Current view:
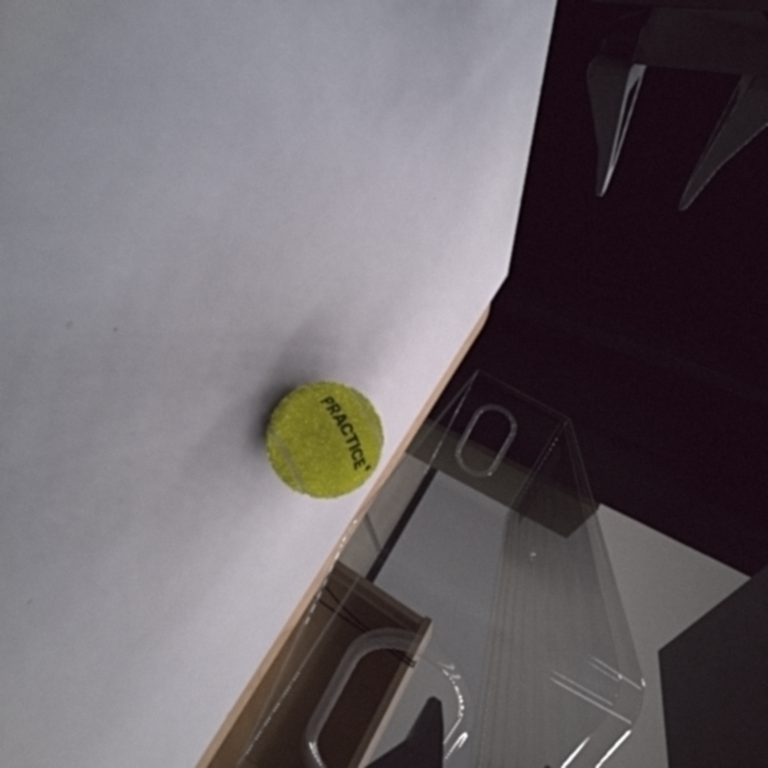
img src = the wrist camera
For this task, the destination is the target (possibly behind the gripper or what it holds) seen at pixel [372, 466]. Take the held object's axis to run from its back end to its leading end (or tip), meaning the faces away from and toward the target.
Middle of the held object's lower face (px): (408, 483)
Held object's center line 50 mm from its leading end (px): (495, 533)
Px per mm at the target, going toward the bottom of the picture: 1.8
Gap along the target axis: 22.7 mm
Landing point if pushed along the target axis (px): (372, 463)
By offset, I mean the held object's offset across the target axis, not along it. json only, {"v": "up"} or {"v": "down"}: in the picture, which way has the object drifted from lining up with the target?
{"v": "up"}
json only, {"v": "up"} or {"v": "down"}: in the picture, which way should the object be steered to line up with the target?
{"v": "down"}
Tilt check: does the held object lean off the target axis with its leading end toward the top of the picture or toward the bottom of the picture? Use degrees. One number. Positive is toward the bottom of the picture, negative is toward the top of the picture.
-0.5
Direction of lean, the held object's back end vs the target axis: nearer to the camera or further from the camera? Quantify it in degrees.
Further, 8.8°
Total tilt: 8.8°
